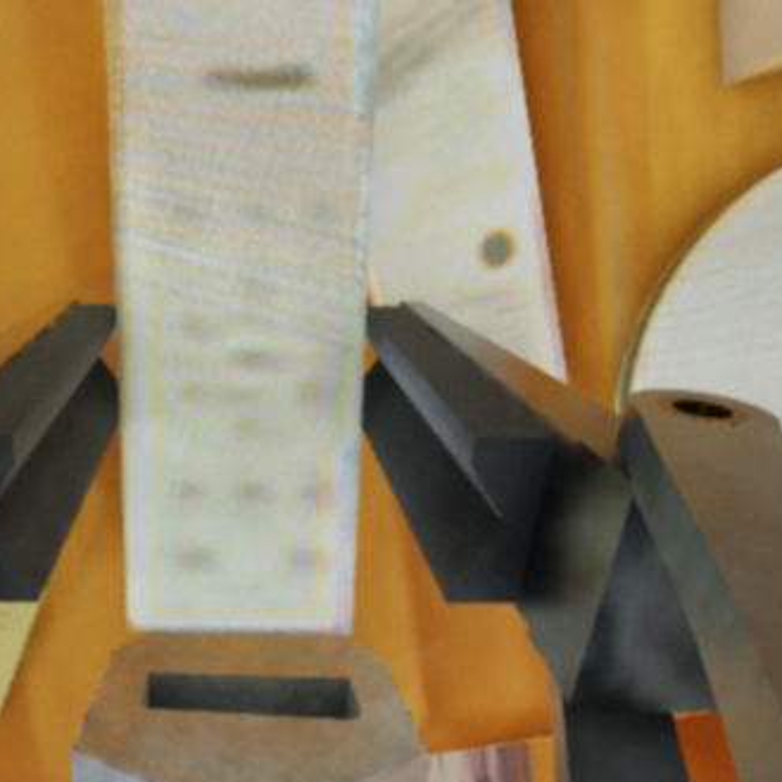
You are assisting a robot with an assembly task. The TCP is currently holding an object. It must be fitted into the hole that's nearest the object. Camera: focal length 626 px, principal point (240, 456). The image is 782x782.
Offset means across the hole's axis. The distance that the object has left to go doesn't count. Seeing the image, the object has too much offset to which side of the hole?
The left
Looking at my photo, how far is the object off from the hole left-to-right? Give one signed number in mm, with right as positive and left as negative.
-2.6 mm
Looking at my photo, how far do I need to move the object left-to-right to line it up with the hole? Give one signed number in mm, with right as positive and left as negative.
+2.6 mm
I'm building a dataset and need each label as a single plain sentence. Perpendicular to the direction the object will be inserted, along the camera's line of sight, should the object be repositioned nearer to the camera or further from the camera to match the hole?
It should be repositioned further from the camera.
